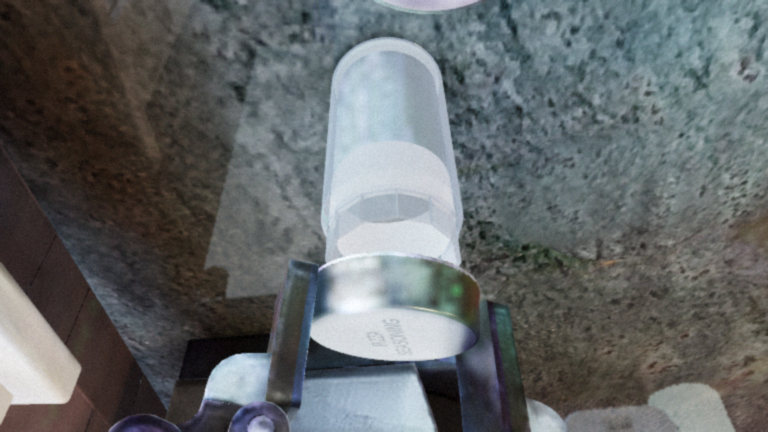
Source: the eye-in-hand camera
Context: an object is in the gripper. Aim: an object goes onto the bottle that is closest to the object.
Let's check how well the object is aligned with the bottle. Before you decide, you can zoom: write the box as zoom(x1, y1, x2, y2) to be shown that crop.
zoom(270, 140, 530, 400)
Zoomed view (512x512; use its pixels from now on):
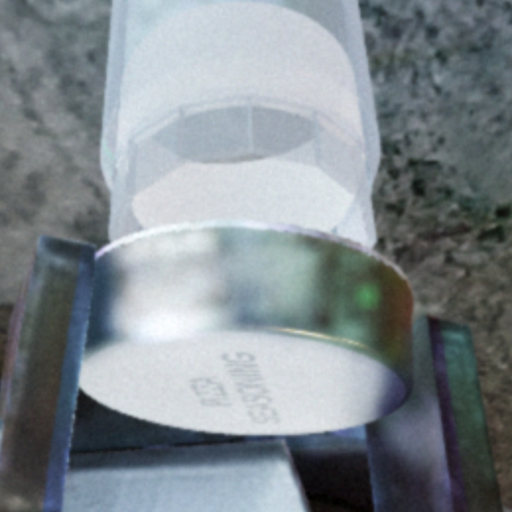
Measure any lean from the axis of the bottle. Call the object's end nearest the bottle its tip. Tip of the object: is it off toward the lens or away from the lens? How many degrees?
Toward the lens, 13°
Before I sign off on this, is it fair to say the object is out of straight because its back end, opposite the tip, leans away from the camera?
Yes
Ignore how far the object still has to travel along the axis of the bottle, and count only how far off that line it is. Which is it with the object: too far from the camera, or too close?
Too close to the camera, 2.2 mm.
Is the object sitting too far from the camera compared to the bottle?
No
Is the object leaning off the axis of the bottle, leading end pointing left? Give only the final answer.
No
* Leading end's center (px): [246, 290]
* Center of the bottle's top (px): [243, 238]
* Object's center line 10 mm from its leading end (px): [242, 361]
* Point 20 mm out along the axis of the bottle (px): [248, 357]
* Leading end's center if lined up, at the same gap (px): [246, 300]
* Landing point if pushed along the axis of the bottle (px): [243, 228]
